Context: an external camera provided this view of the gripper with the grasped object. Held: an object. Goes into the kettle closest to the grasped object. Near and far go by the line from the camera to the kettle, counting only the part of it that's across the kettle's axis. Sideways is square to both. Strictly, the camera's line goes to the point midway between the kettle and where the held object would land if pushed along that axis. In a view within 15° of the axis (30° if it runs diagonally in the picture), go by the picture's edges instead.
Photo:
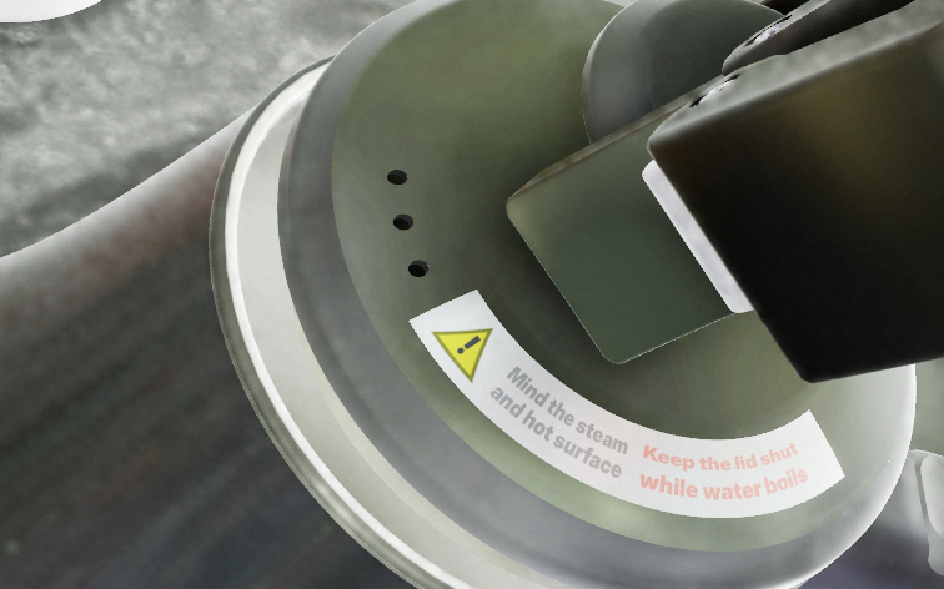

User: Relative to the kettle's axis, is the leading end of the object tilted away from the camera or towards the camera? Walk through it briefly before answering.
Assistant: Leading end at [556, 337]
10 mm back along its center line: [596, 293]
If it were straight, that would be at [603, 295]
The difference has a component of 4.0 px towards the camera
At about 5.78 px/mm, that's 4.0 / 5.78 = 0.7 mm
Its rear end leans asin(0.7 / 10) = 4° that way, so its leading end points away from the camera
Answer: away

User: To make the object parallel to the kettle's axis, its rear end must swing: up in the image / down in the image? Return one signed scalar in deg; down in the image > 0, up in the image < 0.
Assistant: 4

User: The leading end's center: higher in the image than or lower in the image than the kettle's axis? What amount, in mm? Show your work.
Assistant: Leading end at [556, 337], kettle at [519, 328]
Gap along the axis ≈ 4.1 mm
Pushed straight in, it lands at [537, 354]
Its miss has a component of 31.0 px down in the image
Scale that way ≈ 8.49 px/mm
Offset = 31.0 / 8.49 = 3.7 mm
Answer: lower, 3.7 mm

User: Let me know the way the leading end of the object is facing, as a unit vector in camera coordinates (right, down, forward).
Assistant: [-0.42, 0.54, 0.73]
